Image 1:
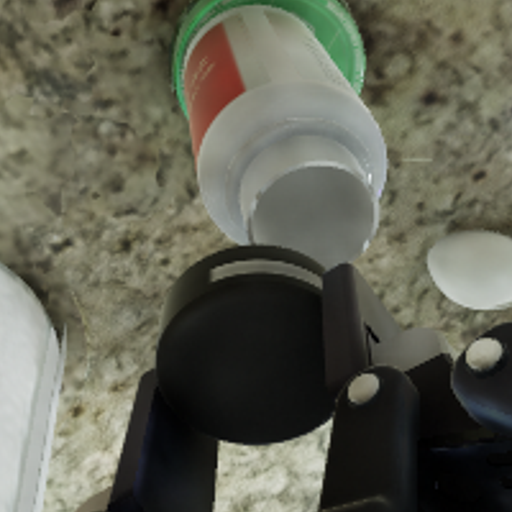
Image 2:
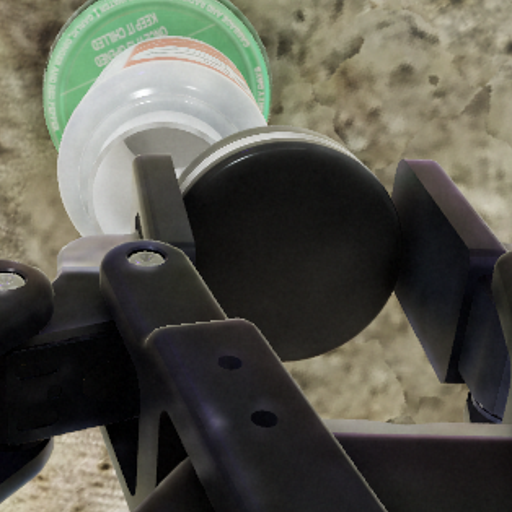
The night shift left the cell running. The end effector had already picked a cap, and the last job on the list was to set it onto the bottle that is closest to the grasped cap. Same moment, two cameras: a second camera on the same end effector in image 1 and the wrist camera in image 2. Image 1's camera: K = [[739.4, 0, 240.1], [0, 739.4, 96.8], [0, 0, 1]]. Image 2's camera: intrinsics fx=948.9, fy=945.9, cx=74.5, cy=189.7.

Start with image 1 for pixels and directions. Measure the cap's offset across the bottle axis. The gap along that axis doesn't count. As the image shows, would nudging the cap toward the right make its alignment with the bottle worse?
No
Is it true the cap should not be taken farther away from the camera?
Yes
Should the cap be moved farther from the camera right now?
No
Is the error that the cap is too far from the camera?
Yes
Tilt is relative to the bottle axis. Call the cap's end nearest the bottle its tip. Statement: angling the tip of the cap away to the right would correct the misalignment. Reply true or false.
false
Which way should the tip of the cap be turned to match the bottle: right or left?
Left
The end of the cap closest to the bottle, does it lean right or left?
It leans right.
